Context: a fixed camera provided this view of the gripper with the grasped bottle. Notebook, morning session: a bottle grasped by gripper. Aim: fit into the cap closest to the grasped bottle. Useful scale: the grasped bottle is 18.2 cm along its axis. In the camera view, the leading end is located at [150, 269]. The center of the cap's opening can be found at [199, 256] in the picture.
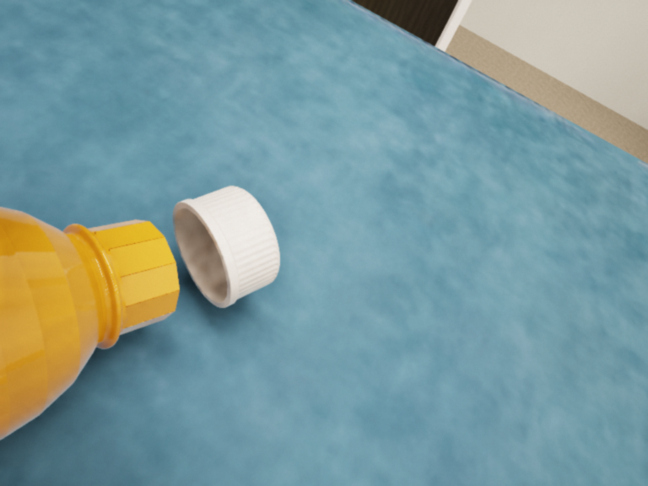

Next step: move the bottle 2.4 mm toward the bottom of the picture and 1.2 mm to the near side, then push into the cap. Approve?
No. Swing the bottle's back end 7 degrees toward the bottom of the picture and 14 degrees to the far side, pivoting on its leading end. Then make that move, and slide it straight in.
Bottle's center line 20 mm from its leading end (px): [92, 285]
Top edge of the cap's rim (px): [178, 208]
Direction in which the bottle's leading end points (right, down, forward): [0.66, -0.21, 0.72]
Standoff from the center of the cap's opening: 17.6 mm
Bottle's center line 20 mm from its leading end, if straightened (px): [91, 294]
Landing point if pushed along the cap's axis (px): [196, 250]
